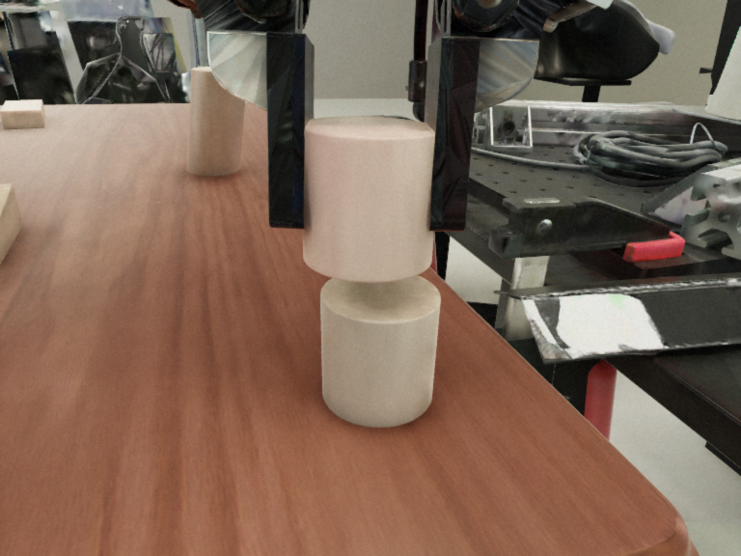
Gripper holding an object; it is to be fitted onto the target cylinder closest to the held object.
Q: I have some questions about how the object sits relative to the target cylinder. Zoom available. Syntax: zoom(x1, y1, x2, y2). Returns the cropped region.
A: zoom(230, 10, 610, 390)
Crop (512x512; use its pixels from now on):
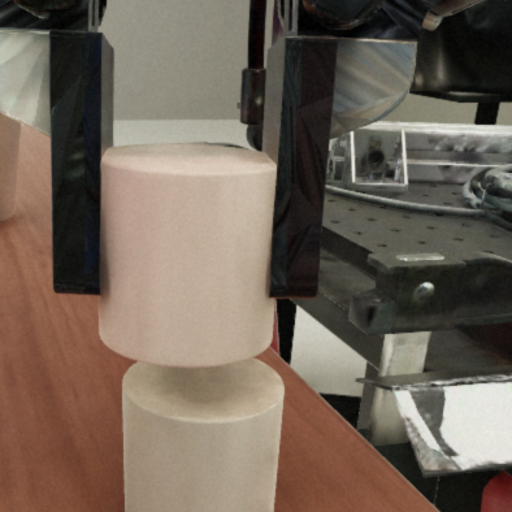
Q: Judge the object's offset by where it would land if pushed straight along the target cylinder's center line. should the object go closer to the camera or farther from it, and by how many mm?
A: farther from the camera, 3.1 mm
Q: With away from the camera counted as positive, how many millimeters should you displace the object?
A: 3.1 mm
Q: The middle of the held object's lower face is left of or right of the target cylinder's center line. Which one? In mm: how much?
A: Left, 3.3 mm
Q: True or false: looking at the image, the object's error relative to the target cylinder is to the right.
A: False
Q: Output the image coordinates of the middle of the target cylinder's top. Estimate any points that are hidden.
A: (203, 379)
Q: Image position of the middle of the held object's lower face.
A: (186, 334)
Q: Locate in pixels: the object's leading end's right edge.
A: (272, 337)
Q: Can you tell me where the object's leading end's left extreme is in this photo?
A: (99, 330)
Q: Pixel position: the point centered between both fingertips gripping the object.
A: (185, 287)
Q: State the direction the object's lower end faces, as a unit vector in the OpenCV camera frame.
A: [-0.03, 0.92, 0.40]
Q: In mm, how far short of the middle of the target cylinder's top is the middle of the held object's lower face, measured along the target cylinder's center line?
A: 10.0 mm
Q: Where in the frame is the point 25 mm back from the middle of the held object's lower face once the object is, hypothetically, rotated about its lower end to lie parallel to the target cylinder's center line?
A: (190, 184)
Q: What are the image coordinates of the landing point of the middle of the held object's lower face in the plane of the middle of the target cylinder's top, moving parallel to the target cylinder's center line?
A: (184, 387)
